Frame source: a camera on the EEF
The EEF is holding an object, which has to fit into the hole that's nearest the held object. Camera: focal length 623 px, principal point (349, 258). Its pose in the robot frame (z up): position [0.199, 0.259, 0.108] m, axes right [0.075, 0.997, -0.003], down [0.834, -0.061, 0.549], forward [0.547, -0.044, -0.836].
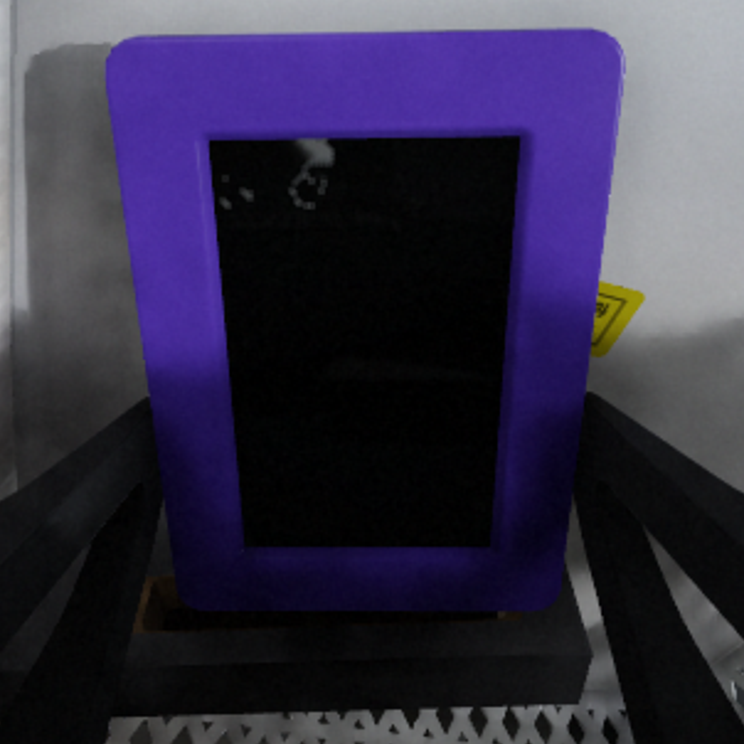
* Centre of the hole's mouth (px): (322, 597)
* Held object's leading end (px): (367, 598)
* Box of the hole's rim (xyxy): [139, 564, 508, 631]
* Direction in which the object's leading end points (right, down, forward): [0.02, 0.94, 0.33]
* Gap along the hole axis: 12.4 mm
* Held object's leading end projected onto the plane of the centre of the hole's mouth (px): (370, 630)

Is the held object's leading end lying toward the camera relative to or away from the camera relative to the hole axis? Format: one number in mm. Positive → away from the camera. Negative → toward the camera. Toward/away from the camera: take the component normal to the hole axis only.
-8.9

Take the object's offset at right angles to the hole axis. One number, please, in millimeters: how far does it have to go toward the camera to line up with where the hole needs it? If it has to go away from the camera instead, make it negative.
-8.9 mm

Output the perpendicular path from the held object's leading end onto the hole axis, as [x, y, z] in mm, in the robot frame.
[0.0, -10.5, -7.3]

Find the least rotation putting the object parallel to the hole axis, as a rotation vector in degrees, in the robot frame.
[0, 14, 3]

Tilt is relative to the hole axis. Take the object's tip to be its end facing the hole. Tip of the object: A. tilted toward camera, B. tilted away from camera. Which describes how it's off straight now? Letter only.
A

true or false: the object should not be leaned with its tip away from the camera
false

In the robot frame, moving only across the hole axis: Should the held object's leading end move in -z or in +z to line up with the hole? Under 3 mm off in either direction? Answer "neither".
-z

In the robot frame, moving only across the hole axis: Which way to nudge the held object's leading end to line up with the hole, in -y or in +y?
-y

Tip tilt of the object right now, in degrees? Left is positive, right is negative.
+5°

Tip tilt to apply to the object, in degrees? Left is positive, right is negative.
-5°
